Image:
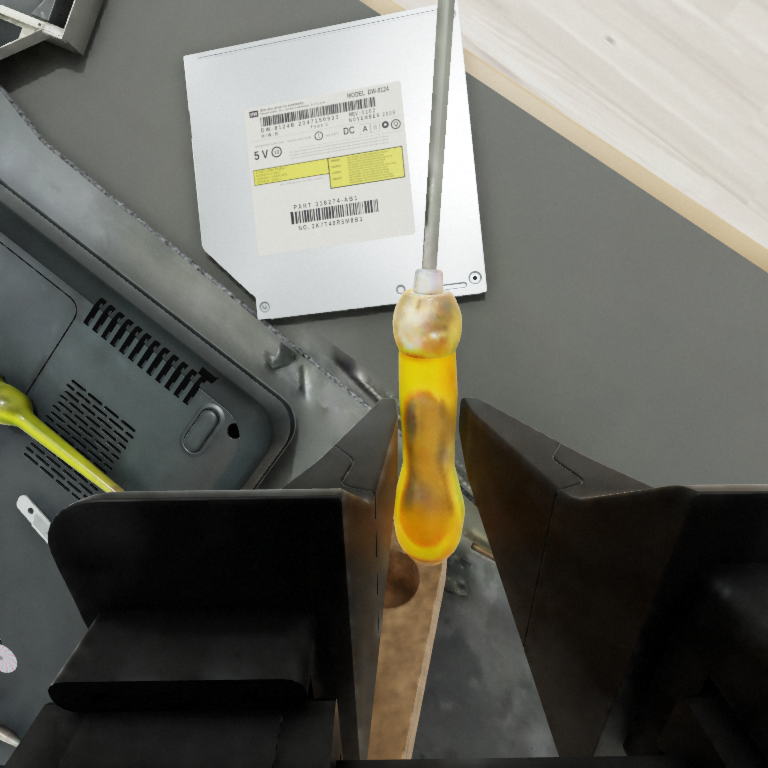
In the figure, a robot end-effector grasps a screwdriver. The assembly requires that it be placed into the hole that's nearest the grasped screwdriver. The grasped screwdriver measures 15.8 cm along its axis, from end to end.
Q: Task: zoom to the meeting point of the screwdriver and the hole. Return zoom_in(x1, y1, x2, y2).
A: zoom_in(260, 250, 710, 700)
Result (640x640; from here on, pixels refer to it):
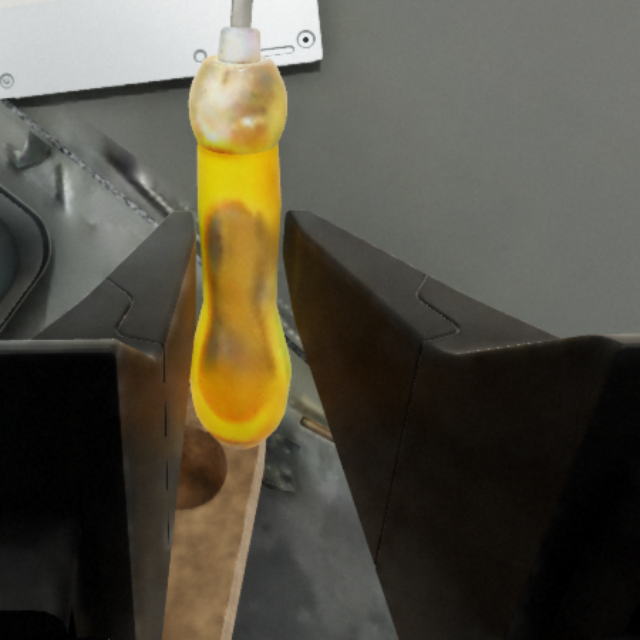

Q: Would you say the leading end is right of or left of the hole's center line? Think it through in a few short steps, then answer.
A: Leading end at [238, 429], hole at [180, 464]
Gap along the axis ≈ 19.8 mm
Pushed straight in, it lands at [236, 483]
Its miss has a component of 56.3 px right
Scale that way ≈ 4.14 px/mm
Offset = 56.3 / 4.14 = 13.6 mm
Answer: Right

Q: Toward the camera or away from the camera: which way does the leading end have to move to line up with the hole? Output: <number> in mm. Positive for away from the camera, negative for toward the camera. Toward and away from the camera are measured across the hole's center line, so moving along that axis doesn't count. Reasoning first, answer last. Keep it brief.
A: Leading end at [238, 429], hole at [180, 464]
Gap along the axis ≈ 19.8 mm
Pushed straight in, it lands at [236, 483]
Its miss has a component of 17.9 px toward the camera
Scale that way ≈ 3.85 px/mm
Offset = 17.9 / 3.85 = 4.6 mm
Answer: 4.6

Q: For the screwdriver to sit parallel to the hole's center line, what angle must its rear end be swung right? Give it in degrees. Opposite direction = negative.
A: 0

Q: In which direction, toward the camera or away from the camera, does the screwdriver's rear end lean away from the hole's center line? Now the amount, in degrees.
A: Away, 8°

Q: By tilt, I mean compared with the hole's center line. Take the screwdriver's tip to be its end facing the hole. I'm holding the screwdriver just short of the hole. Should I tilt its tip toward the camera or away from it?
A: Away from the camera.
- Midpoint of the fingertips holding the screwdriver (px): [230, 236]
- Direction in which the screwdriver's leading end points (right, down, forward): [0.03, 0.93, 0.38]
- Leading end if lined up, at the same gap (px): [178, 410]
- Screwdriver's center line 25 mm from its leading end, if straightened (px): [242, 347]
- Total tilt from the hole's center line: 8°
